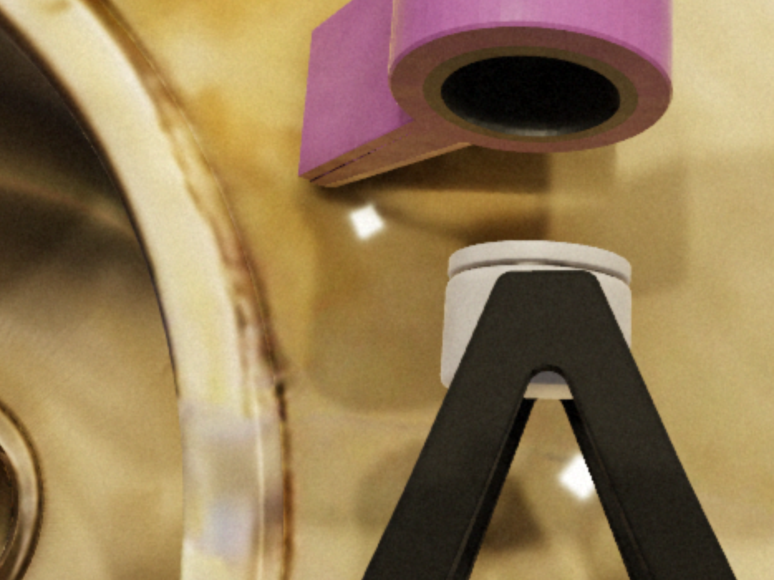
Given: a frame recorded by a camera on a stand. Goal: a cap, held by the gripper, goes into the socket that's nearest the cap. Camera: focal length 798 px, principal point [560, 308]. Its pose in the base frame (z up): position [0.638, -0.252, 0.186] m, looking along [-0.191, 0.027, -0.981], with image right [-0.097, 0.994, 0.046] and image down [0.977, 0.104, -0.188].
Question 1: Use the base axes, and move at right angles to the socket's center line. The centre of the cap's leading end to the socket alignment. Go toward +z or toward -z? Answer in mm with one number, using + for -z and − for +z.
0.8

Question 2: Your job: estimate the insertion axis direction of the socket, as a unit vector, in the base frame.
[-1.00, -0.07, 0.00]

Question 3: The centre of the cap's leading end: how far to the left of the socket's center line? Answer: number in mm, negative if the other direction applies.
-2.7

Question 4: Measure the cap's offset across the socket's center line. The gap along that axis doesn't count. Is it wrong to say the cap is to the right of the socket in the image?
No

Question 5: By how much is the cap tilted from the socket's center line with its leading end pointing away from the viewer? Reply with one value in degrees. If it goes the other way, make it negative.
0.0

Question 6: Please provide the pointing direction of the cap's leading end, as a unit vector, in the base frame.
[-1.00, -0.06, 0.00]

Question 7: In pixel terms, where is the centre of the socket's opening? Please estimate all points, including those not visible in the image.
[531, 100]

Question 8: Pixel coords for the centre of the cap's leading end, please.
[540, 264]

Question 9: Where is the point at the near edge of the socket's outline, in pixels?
[531, 55]

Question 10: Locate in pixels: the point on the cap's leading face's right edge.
[630, 268]

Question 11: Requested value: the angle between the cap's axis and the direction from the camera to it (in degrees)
76.0°

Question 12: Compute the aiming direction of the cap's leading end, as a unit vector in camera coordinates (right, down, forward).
[0.03, -0.98, 0.19]

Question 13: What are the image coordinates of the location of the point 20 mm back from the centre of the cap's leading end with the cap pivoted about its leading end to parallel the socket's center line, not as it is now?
[535, 382]

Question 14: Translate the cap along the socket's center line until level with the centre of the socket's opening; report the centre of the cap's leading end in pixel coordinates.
[546, 98]
